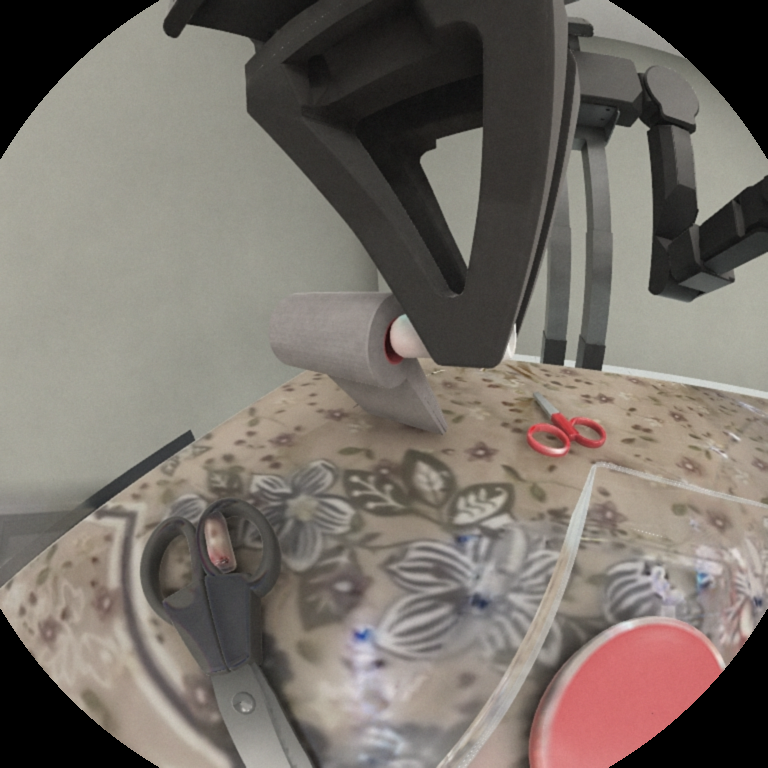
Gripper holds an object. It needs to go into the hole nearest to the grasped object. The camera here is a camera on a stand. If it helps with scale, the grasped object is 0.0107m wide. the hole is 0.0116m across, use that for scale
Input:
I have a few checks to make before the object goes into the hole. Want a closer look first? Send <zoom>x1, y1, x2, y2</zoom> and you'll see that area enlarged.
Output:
<zoom>360, 260, 550, 450</zoom>
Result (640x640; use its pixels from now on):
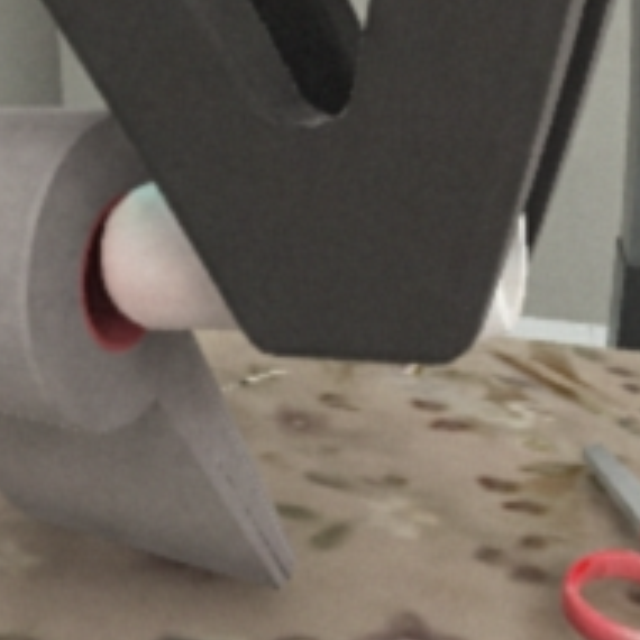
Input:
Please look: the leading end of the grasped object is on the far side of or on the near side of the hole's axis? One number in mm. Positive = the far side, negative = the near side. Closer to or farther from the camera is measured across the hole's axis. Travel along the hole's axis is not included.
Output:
-3
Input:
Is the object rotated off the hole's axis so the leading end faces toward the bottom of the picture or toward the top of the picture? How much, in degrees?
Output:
down, 7 deg
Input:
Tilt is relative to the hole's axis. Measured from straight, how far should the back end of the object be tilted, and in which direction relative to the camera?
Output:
2°, away from the camera
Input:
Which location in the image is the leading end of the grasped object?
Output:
[136, 256]
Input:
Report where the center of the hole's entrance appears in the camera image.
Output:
[126, 272]
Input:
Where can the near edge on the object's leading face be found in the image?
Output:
[94, 251]
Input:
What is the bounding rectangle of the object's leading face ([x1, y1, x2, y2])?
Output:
[95, 185, 173, 327]
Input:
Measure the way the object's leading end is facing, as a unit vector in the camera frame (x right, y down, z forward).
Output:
[-0.80, -0.07, 0.59]
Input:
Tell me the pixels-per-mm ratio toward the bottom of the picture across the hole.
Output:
12.7
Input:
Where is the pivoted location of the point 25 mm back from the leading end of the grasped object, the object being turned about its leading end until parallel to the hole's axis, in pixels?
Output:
[463, 301]
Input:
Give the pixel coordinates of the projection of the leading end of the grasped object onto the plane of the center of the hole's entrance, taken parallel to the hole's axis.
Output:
[110, 253]
